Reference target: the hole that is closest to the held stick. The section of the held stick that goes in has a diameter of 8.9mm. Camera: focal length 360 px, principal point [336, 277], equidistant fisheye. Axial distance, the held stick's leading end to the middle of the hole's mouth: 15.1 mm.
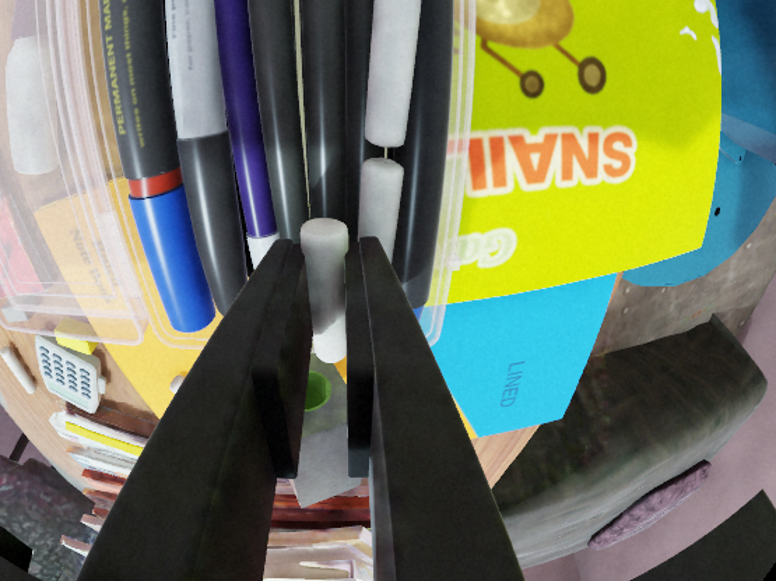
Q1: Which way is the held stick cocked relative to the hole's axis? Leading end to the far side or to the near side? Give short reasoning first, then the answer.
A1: If it were straight, the held stick would be seen about 45° from end-on
It's seen about 39° from end-on
Its tail end leans 45 - 39 = 6° to the near side, so its leading end points to the far side
=> far side

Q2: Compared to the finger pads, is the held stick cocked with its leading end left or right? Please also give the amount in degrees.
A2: 0°
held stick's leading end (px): [331, 351]
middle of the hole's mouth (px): [304, 389]
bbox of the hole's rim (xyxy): [280, 372, 328, 409]
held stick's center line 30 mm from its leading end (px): [325, 253]
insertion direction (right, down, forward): [0.02, 0.84, 0.55]
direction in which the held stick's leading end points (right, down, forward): [0.03, 0.78, 0.63]
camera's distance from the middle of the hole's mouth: 10.3 cm
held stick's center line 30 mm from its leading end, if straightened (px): [327, 246]
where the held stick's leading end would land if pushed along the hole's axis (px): [333, 389]
